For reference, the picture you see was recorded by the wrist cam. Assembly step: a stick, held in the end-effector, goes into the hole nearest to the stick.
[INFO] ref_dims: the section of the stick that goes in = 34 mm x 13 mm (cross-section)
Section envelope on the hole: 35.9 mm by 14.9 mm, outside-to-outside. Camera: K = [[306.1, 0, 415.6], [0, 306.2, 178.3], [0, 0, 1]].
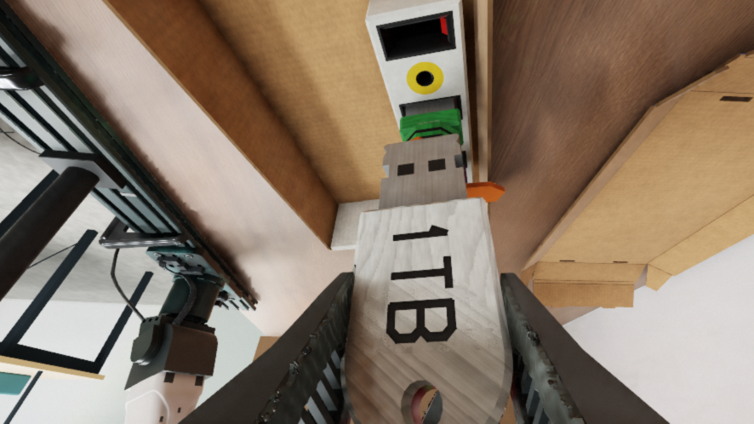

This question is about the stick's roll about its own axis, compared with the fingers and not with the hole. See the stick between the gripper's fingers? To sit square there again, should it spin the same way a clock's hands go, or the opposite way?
It should spin the same way as a clock's hands, by 7.4°.
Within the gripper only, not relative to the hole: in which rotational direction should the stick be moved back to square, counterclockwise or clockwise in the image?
Clockwise
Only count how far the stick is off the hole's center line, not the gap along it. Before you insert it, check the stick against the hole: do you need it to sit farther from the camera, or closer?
Closer
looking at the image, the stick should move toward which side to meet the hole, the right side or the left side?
the left side
